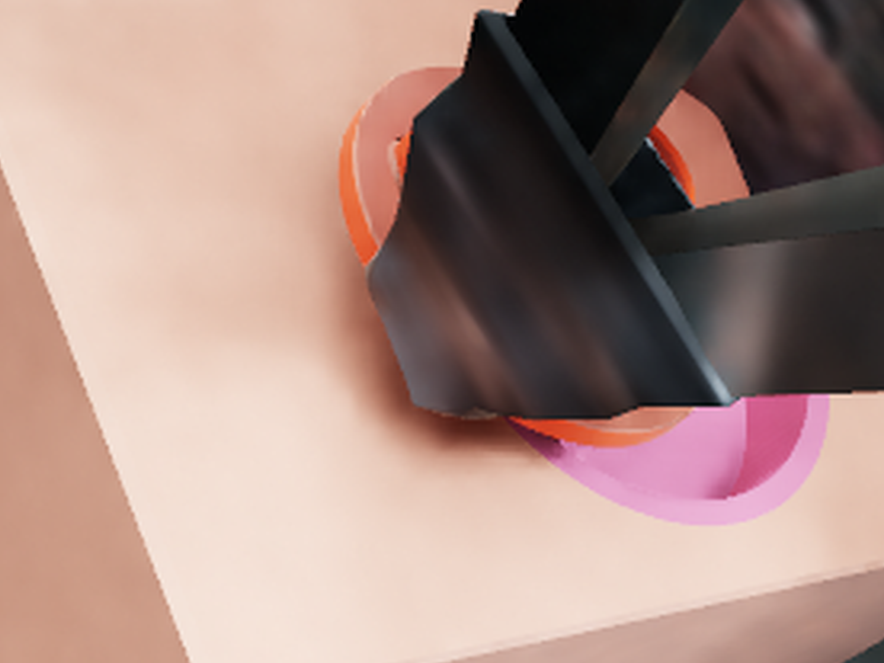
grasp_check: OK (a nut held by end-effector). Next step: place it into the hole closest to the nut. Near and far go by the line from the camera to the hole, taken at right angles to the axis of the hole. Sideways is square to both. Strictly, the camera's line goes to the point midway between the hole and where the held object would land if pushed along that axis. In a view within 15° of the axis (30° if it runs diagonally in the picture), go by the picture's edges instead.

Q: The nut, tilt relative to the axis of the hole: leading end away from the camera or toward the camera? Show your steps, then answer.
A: Leading end at (520, 261)
10 mm back along its center line: (599, 185)
If it were straight, that would be at (597, 194)
The difference has a component of 7.6 px away from the camera
At about 8.36 px/mm, that's 7.6 / 8.36 = 0.9 mm
Its back end leans asin(0.9 / 10) = 5° that way, so its leading end points toward the camera
Answer: toward
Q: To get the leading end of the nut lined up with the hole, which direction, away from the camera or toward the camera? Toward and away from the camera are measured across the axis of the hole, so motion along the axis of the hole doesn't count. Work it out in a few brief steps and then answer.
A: Leading end at (520, 261), hole at (625, 291)
Gap along the axis ≈ 6.1 mm
Pushed straight in, it lands at (474, 300)
Its miss has a component of 120.3 px toward the camera
Scale that way ≈ 8.07 px/mm
Offset = 120.3 / 8.07 = 14.9 mm
Answer: away
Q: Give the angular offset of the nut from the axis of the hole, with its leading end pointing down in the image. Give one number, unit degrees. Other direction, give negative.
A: 3
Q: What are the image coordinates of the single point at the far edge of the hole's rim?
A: (730, 200)
